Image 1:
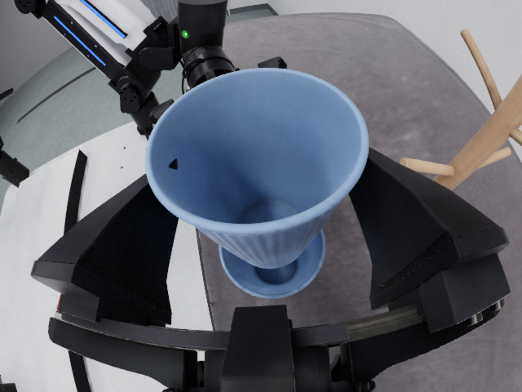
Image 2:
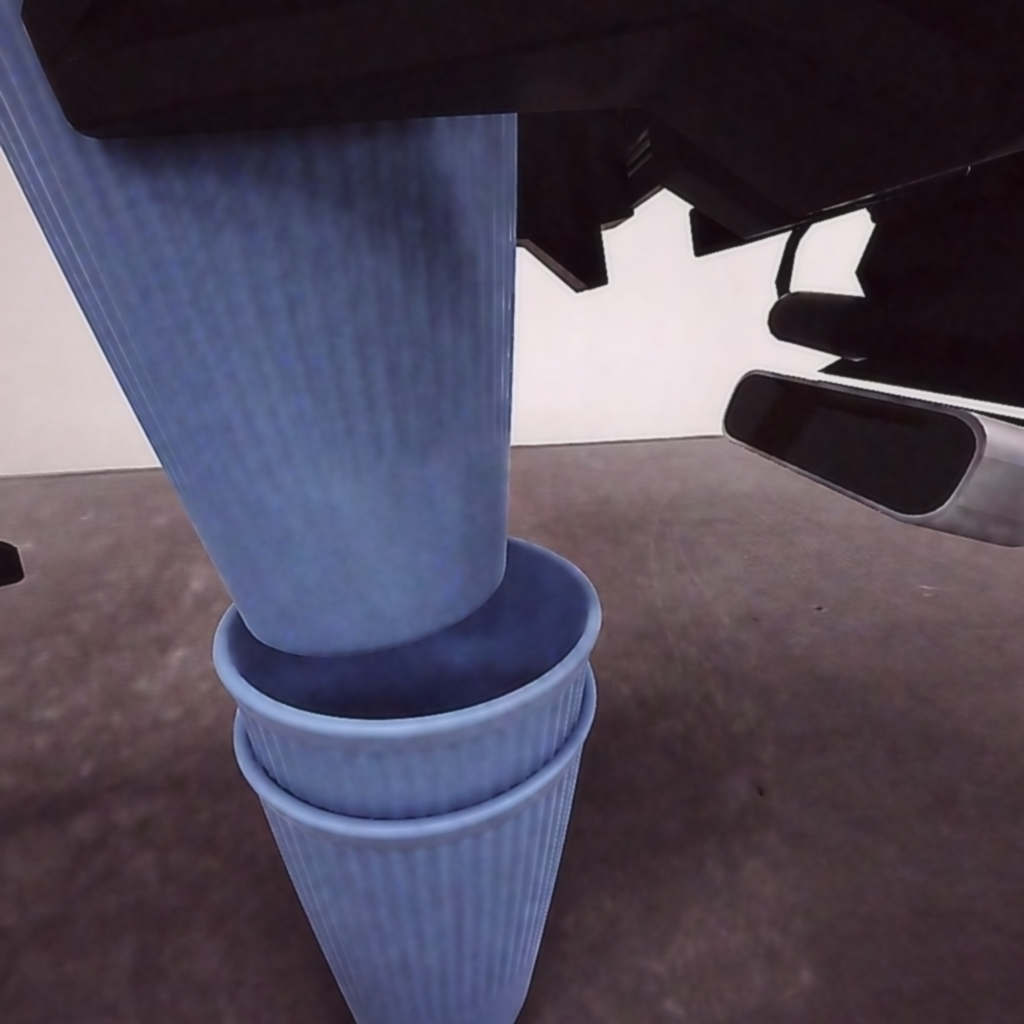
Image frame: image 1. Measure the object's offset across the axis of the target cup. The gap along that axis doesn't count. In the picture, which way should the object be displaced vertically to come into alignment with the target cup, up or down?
Down
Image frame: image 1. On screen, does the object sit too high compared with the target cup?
Yes
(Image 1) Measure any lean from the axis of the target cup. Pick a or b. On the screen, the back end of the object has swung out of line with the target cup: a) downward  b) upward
b
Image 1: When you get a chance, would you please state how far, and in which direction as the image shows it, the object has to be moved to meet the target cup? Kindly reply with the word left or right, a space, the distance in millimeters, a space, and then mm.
right 1 mm
